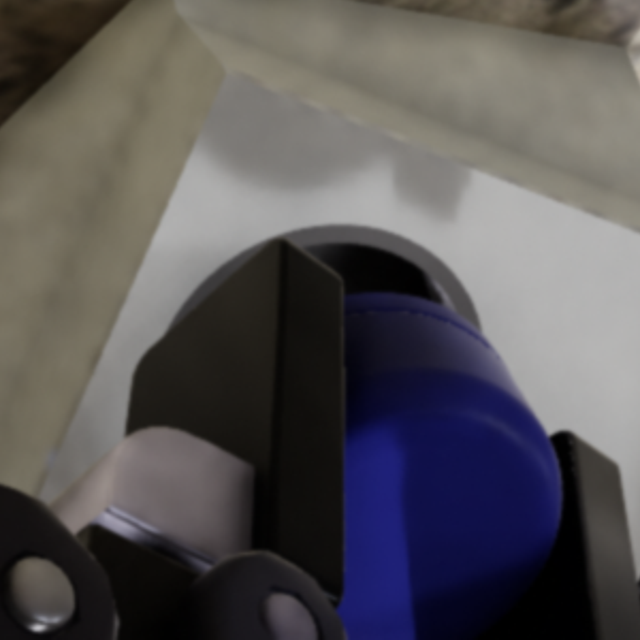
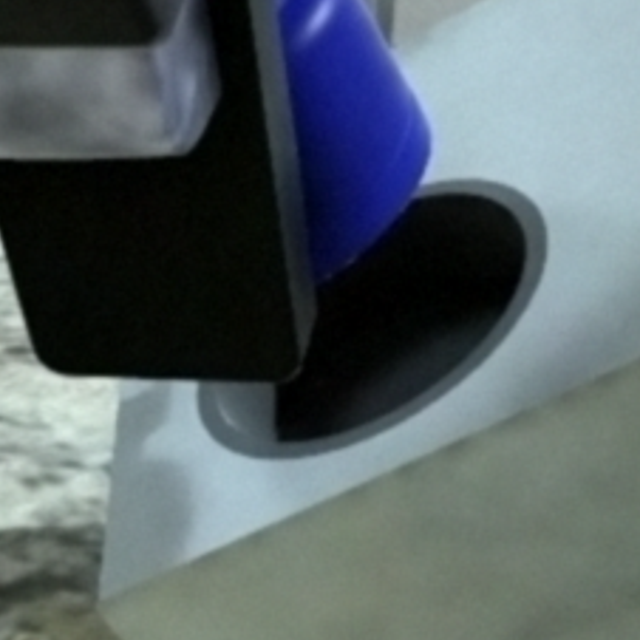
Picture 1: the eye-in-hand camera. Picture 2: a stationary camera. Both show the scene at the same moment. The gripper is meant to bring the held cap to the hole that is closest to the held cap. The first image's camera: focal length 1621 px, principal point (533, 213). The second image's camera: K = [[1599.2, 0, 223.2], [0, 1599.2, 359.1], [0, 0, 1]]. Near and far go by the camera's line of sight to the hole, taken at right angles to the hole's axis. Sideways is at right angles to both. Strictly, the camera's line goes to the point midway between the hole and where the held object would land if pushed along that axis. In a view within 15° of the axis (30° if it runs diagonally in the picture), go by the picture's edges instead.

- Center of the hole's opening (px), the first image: (323, 386)
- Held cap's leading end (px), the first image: (359, 435)
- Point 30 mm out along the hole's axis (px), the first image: (416, 530)
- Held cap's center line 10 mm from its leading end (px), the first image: (384, 490)
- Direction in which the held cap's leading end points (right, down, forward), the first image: [-0.32, -0.39, 0.87]
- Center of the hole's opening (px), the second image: (364, 311)
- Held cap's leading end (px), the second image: (267, 205)
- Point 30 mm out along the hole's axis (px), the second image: (189, 50)
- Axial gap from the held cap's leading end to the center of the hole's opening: 14.9 mm
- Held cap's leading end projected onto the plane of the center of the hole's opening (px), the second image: (350, 327)
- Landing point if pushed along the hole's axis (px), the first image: (317, 370)

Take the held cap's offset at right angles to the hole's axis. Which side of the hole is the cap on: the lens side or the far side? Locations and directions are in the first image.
the lens side

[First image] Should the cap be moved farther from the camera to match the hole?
Yes

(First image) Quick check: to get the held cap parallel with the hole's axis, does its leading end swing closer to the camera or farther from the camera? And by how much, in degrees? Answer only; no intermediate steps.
1 degree farther

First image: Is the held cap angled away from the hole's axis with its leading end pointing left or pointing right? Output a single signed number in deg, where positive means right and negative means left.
+5

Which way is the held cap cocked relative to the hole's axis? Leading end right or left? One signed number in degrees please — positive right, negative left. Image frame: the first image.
+5
